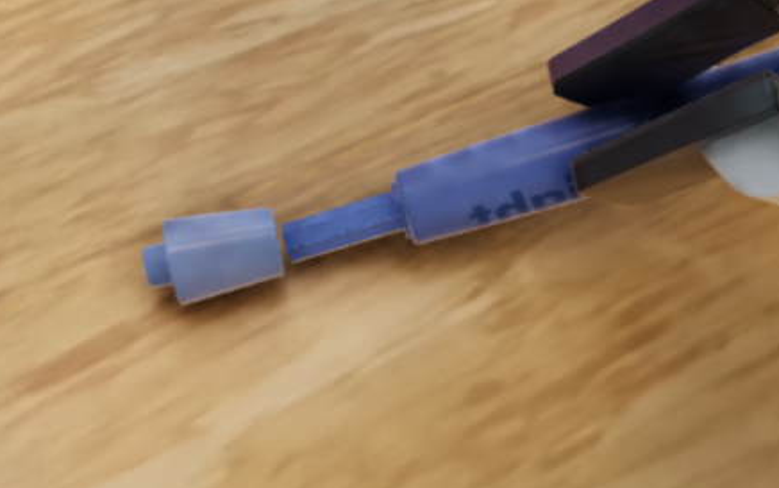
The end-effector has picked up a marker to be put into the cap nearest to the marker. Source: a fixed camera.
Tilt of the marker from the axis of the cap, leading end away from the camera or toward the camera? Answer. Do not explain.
away

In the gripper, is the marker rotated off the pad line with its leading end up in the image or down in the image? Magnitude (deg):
down, 9°

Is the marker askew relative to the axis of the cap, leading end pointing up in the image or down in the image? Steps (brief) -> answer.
Leading end at (287, 243)
50 mm back along its center line: (512, 175)
If it were straight, that would be at (507, 198)
The difference has a component of 20.7 px up in the image
At about 4.61 px/mm, that's 20.7 / 4.61 = 4.5 mm
Its rear end leans asin(4.5 / 50) = 5° that way, so its leading end points down in the image
Answer: down
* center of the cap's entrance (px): (277, 240)
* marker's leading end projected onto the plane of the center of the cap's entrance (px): (277, 245)
